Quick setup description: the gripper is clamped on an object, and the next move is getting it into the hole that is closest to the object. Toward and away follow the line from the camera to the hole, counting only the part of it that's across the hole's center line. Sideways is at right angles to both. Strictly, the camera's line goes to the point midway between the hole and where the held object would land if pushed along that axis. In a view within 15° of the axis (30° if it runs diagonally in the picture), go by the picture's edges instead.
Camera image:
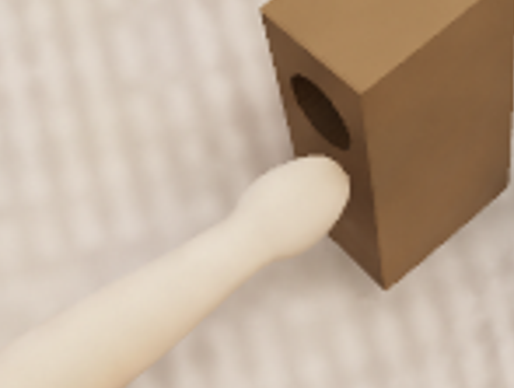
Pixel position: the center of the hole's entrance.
(320, 112)

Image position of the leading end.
(340, 170)

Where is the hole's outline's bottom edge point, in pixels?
(348, 149)

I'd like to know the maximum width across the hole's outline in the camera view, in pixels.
92

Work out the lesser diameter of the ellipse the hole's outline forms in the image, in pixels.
29

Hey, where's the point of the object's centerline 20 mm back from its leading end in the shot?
(239, 246)

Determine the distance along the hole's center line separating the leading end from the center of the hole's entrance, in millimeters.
3

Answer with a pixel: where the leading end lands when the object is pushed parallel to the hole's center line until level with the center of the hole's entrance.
(352, 160)

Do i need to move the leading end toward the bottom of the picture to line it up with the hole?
No

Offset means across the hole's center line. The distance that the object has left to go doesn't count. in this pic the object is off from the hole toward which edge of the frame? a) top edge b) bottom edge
b

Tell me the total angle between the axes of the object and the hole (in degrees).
1
